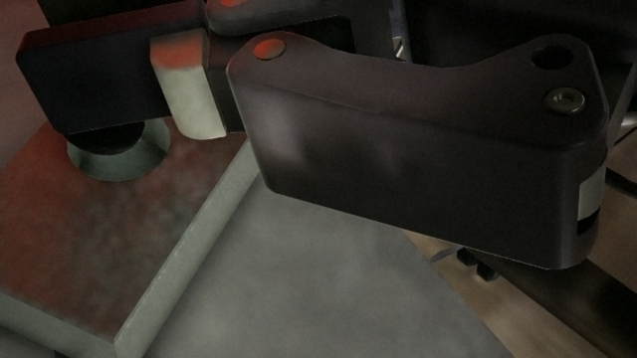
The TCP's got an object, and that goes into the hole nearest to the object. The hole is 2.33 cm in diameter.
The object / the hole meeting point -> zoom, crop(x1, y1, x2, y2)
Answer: crop(0, 50, 220, 270)
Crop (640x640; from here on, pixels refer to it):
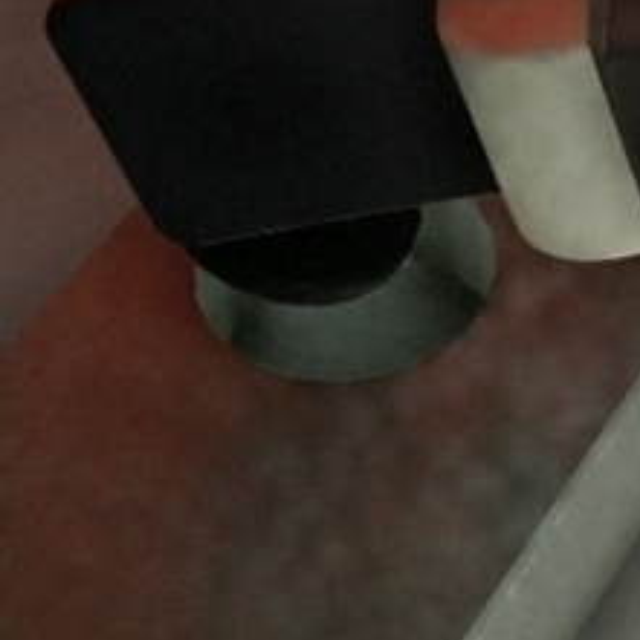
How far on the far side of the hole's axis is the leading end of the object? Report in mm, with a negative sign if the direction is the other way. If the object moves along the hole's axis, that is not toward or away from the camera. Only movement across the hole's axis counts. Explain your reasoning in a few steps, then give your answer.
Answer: Bottom at (289, 214), hole at (346, 265)
Gap along the axis ≈ 3.8 mm
Pushed straight in, it lands at (295, 245)
Its miss has a component of 28.5 px away from the camera
Scale that way ≈ 9.43 px/mm
Offset = 28.5 / 9.43 = 3.0 mm
=> 3.0
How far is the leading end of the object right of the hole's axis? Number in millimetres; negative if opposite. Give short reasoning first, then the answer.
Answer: Bottom at (289, 214), hole at (346, 265)
Gap along the axis ≈ 3.8 mm
Pushed straight in, it lands at (295, 245)
Its miss has a component of 45.9 px left
Scale that way ≈ 12.89 px/mm
Offset = 45.9 / 12.89 = 3.6 mm
=> -3.6
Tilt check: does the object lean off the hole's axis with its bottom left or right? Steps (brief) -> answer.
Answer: Bottom at (289, 214)
10 mm back along its center line: (315, 128)
If it were straight, that would be at (270, 127)
The difference has a component of 43.9 px right
At about 13.66 px/mm, that's 43.9 / 13.66 = 3.2 mm
Its upper end leans asin(3.2 / 10) = 19° that way, so its bottom points left
=> Left
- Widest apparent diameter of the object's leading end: 260 px
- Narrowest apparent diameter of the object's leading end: 181 px
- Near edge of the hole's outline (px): (370, 379)
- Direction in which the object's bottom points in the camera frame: [-0.39, 0.61, 0.69]
